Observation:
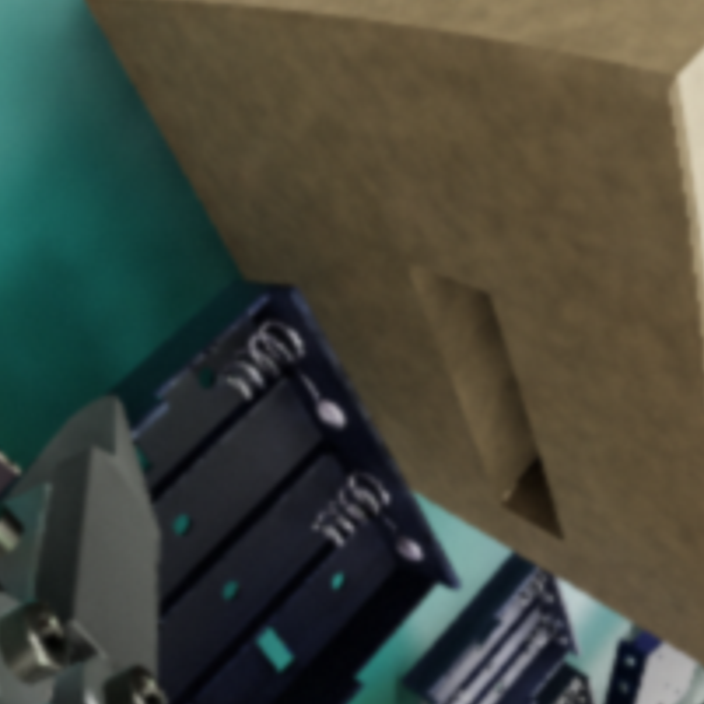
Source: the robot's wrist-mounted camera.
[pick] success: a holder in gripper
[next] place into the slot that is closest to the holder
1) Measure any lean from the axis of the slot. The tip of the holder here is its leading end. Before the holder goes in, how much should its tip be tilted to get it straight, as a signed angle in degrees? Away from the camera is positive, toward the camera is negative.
-6°
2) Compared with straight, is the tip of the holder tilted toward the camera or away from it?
The tip is tilted 6° away from the camera.
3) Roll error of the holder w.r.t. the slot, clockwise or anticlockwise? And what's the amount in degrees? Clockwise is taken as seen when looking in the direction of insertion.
13° anticlockwise
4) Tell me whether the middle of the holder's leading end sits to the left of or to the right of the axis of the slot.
Left
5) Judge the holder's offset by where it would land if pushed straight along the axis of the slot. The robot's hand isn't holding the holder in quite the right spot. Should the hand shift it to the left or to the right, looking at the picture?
It should shift it to the right.
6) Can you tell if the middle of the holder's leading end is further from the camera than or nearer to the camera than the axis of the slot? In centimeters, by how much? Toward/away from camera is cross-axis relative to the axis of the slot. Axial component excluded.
0.10 cm nearer
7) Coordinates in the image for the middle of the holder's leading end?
(360,439)
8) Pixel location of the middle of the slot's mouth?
(495,416)
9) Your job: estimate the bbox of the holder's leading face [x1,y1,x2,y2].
[237, 275, 466, 583]
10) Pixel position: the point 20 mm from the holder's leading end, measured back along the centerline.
(275,527)
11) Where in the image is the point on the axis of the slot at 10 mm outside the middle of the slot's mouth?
(457,459)
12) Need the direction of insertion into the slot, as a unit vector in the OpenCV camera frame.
[0.68, -0.71, 0.20]
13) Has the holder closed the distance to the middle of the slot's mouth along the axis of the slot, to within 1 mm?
No
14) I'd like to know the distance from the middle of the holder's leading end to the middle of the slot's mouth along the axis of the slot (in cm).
1.89
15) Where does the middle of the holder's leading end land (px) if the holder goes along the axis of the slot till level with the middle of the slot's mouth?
(436,358)
